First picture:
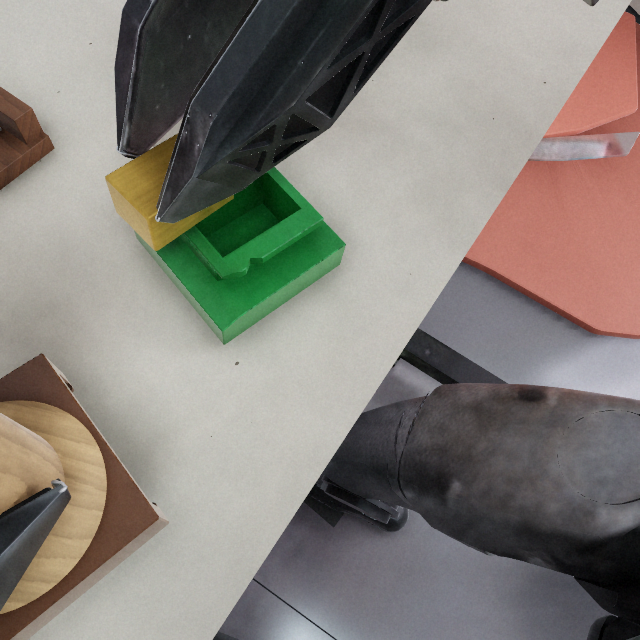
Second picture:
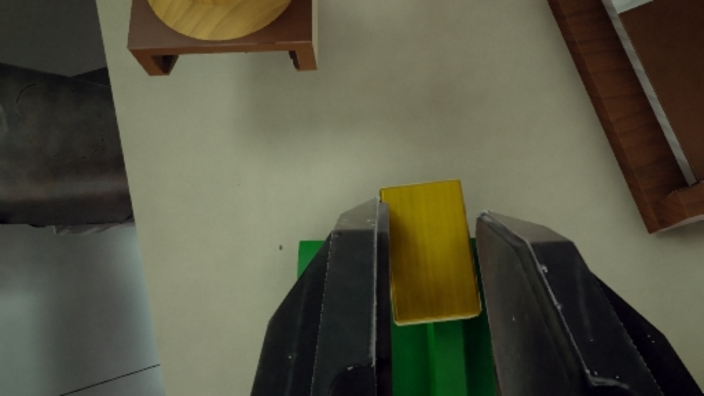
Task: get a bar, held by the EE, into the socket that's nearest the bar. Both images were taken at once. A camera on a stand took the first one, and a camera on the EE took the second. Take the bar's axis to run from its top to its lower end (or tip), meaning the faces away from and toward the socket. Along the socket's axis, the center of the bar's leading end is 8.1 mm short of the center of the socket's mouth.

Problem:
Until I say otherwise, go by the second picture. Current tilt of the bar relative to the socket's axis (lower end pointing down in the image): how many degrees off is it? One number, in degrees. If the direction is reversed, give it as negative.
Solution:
-1
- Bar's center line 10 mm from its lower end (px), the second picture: [427, 251]

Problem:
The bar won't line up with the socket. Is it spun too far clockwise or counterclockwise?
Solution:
It's spun 5° too far counterclockwise.

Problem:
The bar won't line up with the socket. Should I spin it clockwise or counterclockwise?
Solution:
Spin it 5° clockwise.
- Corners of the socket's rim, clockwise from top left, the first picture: [184, 213], [263, 168], [302, 208], [222, 258]

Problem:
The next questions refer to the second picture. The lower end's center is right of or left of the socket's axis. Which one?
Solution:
Right
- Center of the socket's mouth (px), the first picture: [244, 211]
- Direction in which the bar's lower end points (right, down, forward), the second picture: [0.07, 0.25, 0.97]
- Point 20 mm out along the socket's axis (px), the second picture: [396, 337]
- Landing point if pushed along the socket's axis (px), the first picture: [180, 223]
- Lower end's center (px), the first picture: [177, 205]
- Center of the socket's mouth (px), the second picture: [394, 340]
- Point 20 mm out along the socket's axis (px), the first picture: [243, 162]

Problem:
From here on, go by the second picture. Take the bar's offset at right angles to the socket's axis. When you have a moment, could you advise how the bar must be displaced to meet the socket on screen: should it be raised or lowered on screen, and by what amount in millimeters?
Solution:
Lowered, 16 mm
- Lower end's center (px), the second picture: [424, 259]
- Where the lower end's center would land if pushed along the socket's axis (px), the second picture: [421, 265]

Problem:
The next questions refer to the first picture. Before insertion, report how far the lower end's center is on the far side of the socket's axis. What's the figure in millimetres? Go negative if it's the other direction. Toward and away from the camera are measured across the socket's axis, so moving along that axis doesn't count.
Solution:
-3

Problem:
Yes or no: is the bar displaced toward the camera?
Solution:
Yes
